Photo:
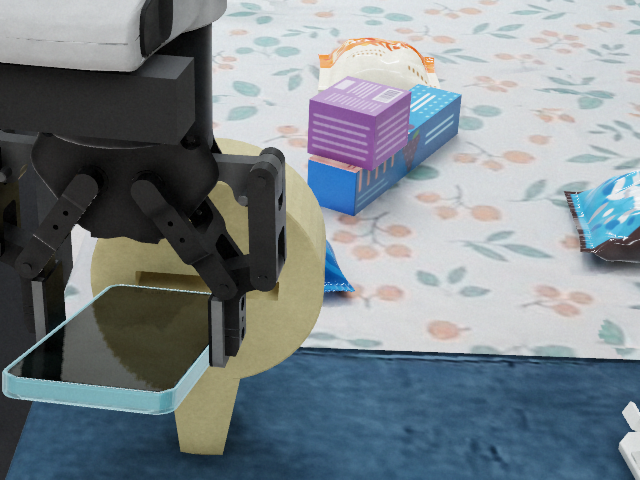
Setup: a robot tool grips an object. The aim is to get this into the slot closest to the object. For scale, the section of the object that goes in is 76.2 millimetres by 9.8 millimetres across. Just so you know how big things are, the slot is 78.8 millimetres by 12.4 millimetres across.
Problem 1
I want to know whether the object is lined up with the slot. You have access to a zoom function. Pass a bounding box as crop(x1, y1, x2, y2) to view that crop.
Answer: crop(30, 130, 380, 480)
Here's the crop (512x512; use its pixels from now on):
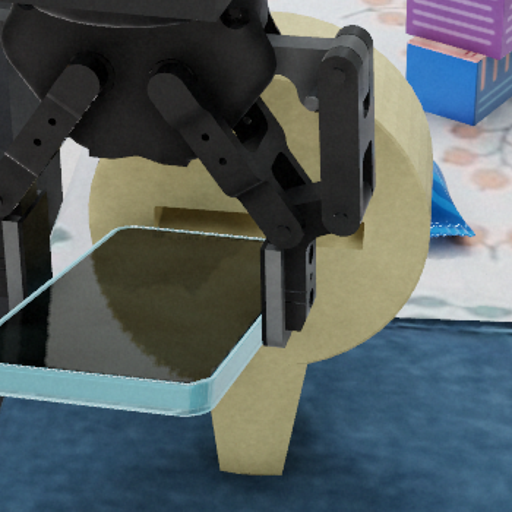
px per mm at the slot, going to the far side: 2.3
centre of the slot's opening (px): (259, 228)

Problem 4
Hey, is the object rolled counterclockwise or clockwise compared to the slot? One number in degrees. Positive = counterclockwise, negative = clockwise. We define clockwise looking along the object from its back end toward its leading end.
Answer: 2

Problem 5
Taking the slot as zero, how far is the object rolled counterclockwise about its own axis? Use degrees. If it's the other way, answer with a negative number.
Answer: 2
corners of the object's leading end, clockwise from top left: (130, 224), (309, 242), (307, 268), (130, 250)
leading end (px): (218, 246)

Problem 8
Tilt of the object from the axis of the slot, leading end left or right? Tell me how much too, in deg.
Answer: right, 11 degrees
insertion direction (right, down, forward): [0.02, -0.48, 0.88]
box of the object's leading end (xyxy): [130, 224, 309, 268]
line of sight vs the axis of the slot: 32 degrees
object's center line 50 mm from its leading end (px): (180, 285)
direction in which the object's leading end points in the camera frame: [0.15, -0.22, 0.96]

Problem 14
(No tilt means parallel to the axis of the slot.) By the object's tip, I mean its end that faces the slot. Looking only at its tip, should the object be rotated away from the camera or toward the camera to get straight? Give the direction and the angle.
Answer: Toward the camera, 14°
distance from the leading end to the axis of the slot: 13 mm
